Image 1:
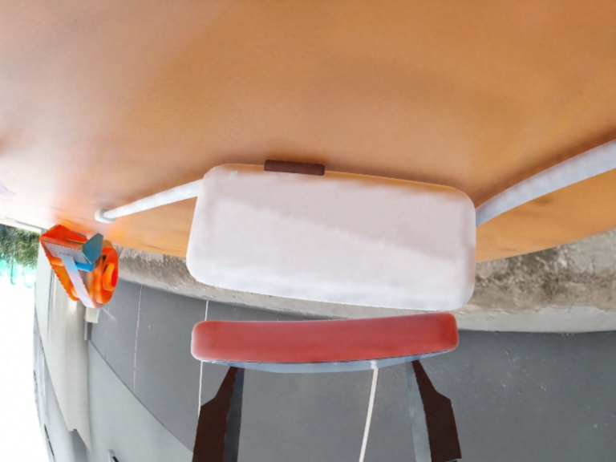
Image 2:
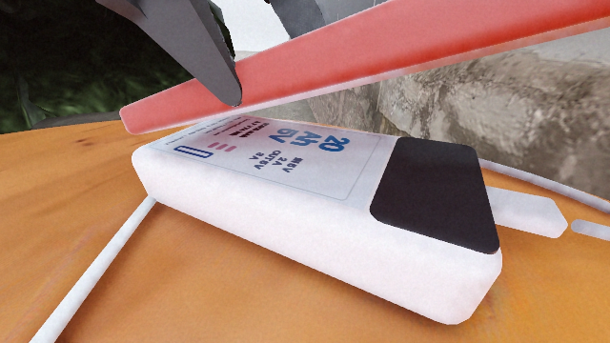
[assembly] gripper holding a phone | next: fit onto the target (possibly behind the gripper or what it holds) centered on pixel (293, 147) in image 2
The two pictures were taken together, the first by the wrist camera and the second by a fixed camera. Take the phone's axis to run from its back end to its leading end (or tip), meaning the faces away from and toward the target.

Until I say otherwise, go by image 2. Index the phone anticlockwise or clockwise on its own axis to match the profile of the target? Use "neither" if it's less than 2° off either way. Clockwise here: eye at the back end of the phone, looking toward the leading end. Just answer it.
neither
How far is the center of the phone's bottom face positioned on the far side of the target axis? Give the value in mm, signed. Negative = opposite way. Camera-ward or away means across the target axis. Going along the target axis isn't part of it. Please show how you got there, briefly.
Image 2: leading end at [345, 87], target at [293, 147]
Image 1: leading end at [324, 348], target at [324, 298]
Let g be the gap along the axis, d the offset away from image 2's camera, and s the offset to the right in image 2
s ≈ 21.3 mm
In image 2 it looks 20.3 mm out along the axis: 0.9 g + 0.43 d - 0.05 s = 20.3
In image 1 it looks 3.1 mm across the axis (right is positive): 0.91 d + 0.41 s = 3.1
Solving: g = 26.7 mm, d = -6.2 mm
=> -6.2
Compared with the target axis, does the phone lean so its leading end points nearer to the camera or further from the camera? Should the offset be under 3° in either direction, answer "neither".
nearer
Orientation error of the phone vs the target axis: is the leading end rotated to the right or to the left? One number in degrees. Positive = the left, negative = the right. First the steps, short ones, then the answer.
Leading end at [345, 87]
10 mm back along its center line: [341, 57]
If it were straight, that would be at [347, 56]
The difference has a component of 5.4 px to the left
At about 2.93 px/mm, that's 5.4 / 2.93 = 1.8 mm
Its back end leans asin(1.8 / 10) = 10° that way, so its leading end points to the right
=> -10
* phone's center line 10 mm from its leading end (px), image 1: [324, 367]
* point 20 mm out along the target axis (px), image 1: [318, 342]
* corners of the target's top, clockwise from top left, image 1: [184, 281], [471, 312], [369, 302], [275, 292]
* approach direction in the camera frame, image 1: [0.12, -0.97, 0.21]
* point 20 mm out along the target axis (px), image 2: [290, 102]
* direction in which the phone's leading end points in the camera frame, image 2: [0.21, 0.94, 0.29]
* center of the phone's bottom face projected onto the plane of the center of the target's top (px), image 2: [342, 152]
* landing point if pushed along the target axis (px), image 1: [330, 299]
